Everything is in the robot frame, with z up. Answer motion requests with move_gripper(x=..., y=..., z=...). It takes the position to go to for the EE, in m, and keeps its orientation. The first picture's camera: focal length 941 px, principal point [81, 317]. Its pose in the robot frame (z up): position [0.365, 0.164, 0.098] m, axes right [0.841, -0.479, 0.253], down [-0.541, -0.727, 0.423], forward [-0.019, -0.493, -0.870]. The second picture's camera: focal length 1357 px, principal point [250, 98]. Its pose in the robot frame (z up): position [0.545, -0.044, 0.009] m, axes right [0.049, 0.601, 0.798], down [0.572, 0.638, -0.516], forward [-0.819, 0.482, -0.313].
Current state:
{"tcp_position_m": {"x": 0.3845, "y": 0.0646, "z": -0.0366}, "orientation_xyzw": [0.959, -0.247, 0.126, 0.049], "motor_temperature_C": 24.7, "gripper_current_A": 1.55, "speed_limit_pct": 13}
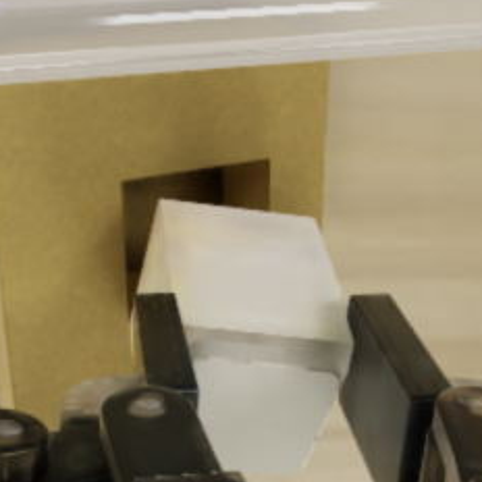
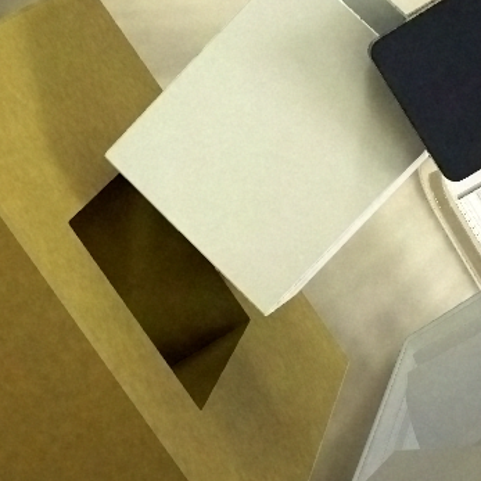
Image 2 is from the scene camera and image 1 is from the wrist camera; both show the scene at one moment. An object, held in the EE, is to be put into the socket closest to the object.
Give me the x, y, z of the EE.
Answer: {"x": 0.3845, "y": 0.0646, "z": -0.0366}
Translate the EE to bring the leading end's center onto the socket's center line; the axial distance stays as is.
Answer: move_gripper(x=0.3850, y=0.0675, z=-0.0366)
